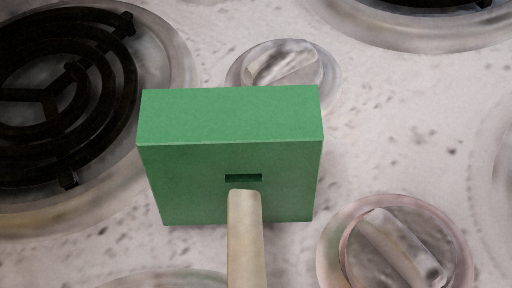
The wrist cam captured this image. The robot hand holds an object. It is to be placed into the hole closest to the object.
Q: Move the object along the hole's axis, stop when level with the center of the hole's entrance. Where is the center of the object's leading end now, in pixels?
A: (244, 174)
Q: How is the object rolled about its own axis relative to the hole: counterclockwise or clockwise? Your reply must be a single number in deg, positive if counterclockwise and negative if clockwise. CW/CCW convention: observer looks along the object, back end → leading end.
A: -10
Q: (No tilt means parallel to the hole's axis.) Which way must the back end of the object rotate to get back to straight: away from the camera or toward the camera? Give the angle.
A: Toward the camera, 4°
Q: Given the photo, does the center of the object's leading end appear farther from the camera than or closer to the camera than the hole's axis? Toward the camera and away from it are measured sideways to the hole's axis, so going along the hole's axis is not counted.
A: closer
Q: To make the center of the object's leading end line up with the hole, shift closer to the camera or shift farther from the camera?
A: farther
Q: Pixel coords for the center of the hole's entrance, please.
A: (243, 178)
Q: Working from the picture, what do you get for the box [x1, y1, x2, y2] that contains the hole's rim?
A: [223, 173, 262, 182]
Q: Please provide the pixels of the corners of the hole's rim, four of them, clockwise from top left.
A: (223, 174), (262, 173), (262, 181), (224, 182)
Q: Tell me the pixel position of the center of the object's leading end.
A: (244, 191)
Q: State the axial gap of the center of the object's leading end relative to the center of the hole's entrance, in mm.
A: 6.6 mm
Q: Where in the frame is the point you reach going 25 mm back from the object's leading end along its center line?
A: (244, 267)
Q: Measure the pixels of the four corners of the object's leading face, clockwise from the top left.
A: (228, 188), (260, 190), (259, 194), (227, 192)
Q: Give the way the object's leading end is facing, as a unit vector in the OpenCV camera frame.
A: [-0.01, -0.85, 0.52]
